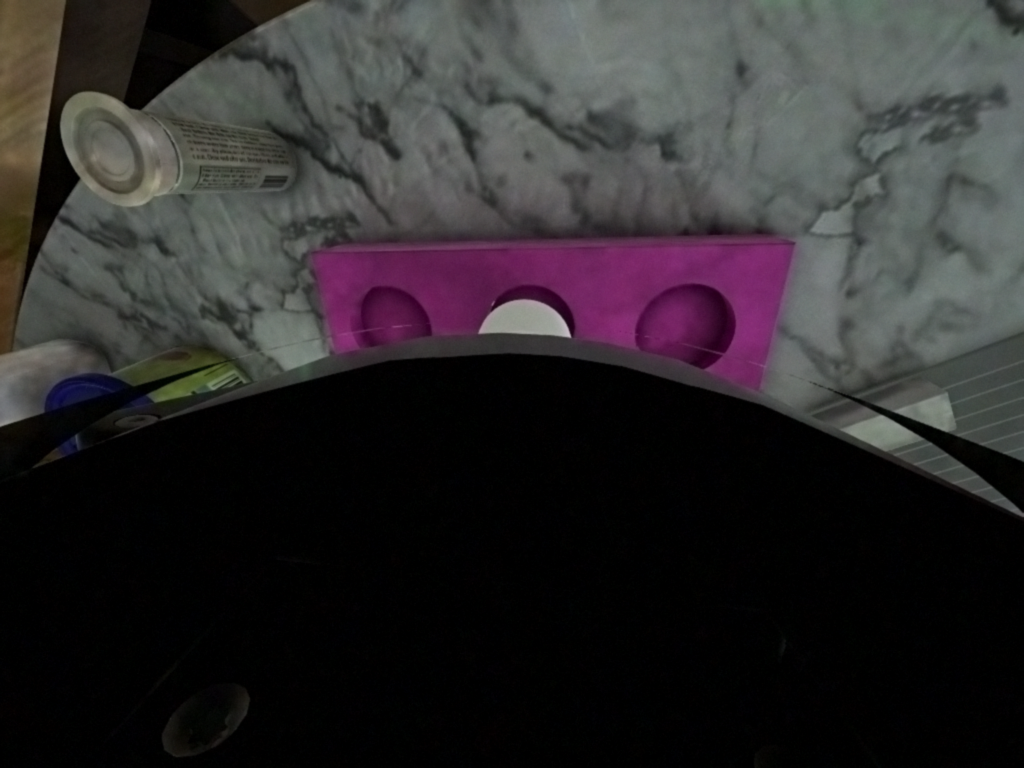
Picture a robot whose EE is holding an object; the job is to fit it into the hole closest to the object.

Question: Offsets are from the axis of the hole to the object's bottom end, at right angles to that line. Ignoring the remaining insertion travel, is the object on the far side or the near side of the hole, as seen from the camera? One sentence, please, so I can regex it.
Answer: It is on the far side.
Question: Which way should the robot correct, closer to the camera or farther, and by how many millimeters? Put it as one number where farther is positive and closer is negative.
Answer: -1.9 mm
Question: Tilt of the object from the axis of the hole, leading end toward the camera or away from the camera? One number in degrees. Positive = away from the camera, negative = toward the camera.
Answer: 2
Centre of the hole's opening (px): [529, 330]
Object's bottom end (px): [524, 345]
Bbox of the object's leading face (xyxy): [477, 298, 571, 387]
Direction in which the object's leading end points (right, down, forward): [0.05, -0.44, 0.90]
